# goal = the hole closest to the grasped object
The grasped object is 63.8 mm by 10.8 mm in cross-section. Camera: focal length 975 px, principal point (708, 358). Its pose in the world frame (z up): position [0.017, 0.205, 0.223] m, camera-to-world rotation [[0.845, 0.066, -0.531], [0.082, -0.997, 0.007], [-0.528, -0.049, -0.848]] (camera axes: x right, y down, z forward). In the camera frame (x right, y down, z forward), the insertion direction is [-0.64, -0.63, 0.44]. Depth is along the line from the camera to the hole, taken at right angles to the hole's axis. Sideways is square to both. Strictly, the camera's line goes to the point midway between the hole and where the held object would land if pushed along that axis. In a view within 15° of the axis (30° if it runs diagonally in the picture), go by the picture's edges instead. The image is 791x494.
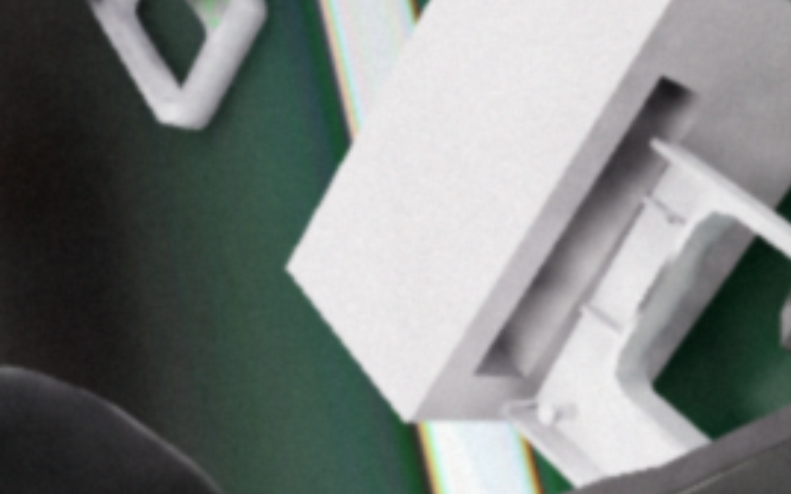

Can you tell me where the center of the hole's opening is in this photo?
(587, 239)
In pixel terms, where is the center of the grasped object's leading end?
(588, 283)
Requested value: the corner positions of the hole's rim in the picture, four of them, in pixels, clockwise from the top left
(662, 74), (708, 99), (526, 378), (471, 375)
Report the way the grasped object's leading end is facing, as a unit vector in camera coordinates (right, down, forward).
[-0.72, -0.59, 0.37]
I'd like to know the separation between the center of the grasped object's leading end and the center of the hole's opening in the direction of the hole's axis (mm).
2
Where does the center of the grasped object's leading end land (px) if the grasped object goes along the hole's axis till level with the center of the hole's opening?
(581, 276)
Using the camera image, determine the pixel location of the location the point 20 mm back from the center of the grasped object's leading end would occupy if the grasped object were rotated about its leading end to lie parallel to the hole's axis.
(650, 346)
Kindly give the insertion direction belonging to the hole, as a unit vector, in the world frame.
[-0.82, 0.58, 0.00]
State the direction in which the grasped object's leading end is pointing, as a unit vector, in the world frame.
[-0.84, 0.53, 0.09]
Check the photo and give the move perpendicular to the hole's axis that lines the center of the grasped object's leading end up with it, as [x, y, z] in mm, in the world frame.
[4.6, 6.6, 4.5]
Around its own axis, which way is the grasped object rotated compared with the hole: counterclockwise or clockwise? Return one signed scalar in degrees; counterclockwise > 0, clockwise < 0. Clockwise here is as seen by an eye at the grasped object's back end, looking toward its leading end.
+1
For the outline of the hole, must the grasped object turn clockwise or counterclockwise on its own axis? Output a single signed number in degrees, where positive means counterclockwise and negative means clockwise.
-1
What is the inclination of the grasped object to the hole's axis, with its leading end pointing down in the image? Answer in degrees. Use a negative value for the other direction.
+5
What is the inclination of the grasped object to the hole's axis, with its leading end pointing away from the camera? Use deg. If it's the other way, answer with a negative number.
-4
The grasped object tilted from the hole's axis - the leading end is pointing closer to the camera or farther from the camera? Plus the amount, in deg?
4° closer
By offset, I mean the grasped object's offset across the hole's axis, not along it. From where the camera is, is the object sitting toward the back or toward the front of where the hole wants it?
back
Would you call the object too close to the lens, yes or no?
No
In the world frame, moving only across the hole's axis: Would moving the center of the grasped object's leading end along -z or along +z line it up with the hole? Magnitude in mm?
5 mm +z
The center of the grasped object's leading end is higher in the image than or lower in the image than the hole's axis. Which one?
Lower
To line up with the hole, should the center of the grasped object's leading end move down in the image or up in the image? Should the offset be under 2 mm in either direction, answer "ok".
Up
